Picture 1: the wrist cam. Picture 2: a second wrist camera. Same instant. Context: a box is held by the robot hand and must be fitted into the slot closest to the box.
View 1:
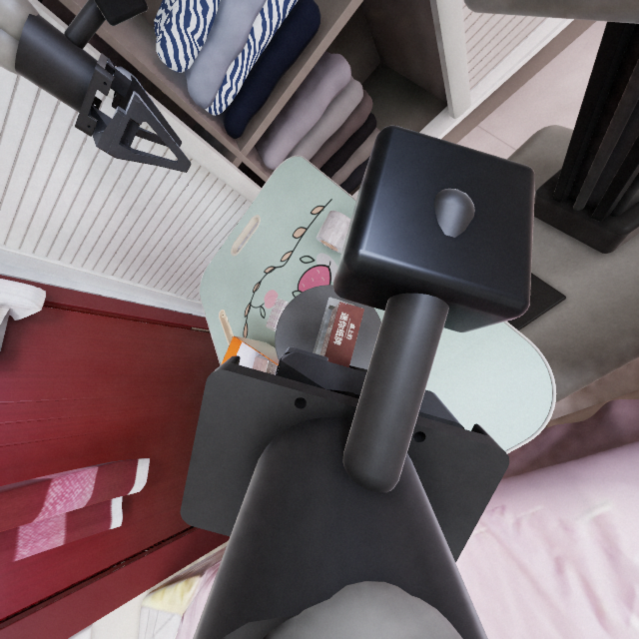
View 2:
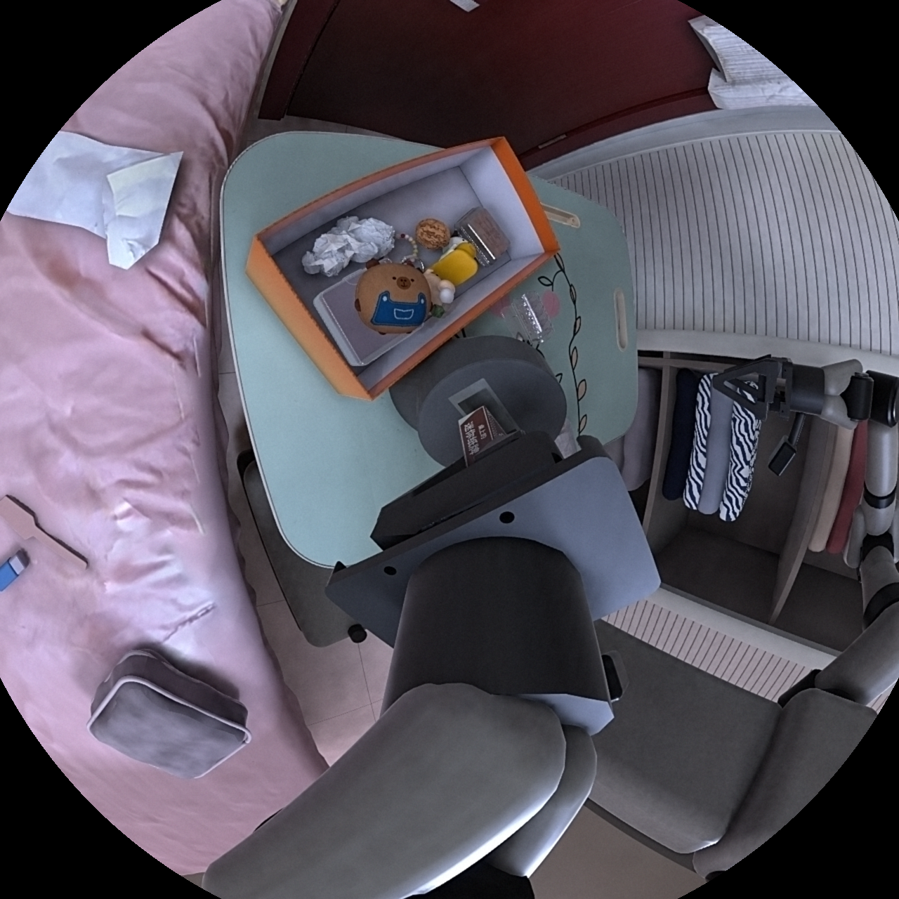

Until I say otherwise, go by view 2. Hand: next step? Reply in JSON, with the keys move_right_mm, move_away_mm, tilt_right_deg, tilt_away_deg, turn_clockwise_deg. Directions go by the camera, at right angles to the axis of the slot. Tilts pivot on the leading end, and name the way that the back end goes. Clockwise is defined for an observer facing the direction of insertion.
{"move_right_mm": 2.6, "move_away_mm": 6.5, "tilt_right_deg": -1, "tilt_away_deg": 2, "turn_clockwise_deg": 1}
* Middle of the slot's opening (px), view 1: (331, 339)
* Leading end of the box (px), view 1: (333, 345)
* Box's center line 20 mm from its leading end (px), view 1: (336, 345)
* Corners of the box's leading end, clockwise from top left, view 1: (332, 309), (352, 315), (334, 383), (313, 377)
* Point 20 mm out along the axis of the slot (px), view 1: (334, 338)
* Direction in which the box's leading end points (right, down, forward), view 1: [-0.07, 0.10, 0.99]
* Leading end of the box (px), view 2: (495, 442)
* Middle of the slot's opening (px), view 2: (494, 425)
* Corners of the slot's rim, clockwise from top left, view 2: (457, 403), (485, 387), (526, 443), (501, 456)
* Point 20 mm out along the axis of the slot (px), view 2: (500, 444)
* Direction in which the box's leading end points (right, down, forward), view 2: [-0.10, -0.68, 0.72]
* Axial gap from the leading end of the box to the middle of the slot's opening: 22.9 mm
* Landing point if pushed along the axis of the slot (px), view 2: (489, 419)
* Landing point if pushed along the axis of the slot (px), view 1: (329, 346)
